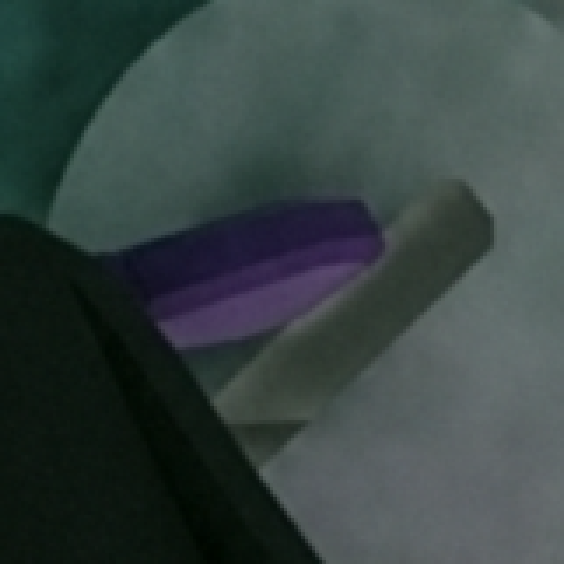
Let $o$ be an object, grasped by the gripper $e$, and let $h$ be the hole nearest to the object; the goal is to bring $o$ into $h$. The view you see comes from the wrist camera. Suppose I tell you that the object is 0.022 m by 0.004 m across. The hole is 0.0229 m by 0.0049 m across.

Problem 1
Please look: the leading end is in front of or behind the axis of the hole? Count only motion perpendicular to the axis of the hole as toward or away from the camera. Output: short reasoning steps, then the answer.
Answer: Leading end at x=236, y=328, hole at x=334, y=339
Gap along the axis ≈ 3.4 mm
Pushed straight in, it lands at x=269, y=328
Its miss has a component of 64.5 px away from the viewer
Scale that way ≈ 15.63 px/mm
Offset = 64.5 / 15.63 = 4.1 mm
=> behind

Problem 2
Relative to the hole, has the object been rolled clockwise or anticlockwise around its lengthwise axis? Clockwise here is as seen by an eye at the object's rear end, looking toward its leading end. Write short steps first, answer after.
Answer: Across its leading end, its midline runs from x=218, y=296 to x=254, y=359
Matched to the hole, that would run from x=215, y=299 to x=257, y=356
So it's rolled about 8° clockwise
=> clockwise

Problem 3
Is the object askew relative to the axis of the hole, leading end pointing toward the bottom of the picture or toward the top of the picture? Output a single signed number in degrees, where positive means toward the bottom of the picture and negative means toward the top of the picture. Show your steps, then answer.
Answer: Leading end at x=236, y=328
10 mm back along its center line: x=127, y=346
If it were straight, that would be at x=128, y=325
The difference has a component of 20.5 px toward the bottom of the picture
At about 19.95 px/mm, that's 20.5 / 19.95 = 1.0 mm
Its rear end leans asin(1.0 / 10) = 6° that way, so its leading end points toward the top of the picture
=> -6

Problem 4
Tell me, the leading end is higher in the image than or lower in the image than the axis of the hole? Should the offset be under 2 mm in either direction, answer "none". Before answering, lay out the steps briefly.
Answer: Leading end at x=236, y=328, hole at x=334, y=339
Gap along the axis ≈ 3.4 mm
Pushed straight in, it lands at x=269, y=328
Its miss has a component of 9.6 px toward the top of the picture
Scale that way ≈ 18.38 px/mm
Offset = 9.6 / 18.38 = 0.5 mm
=> none
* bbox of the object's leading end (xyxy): [96, 195, 388, 451]
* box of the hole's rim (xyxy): [175, 164, 506, 506]
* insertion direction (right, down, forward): [0.55, 0.09, 0.83]
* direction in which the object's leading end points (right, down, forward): [0.55, -0.01, 0.83]
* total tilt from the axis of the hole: 6°
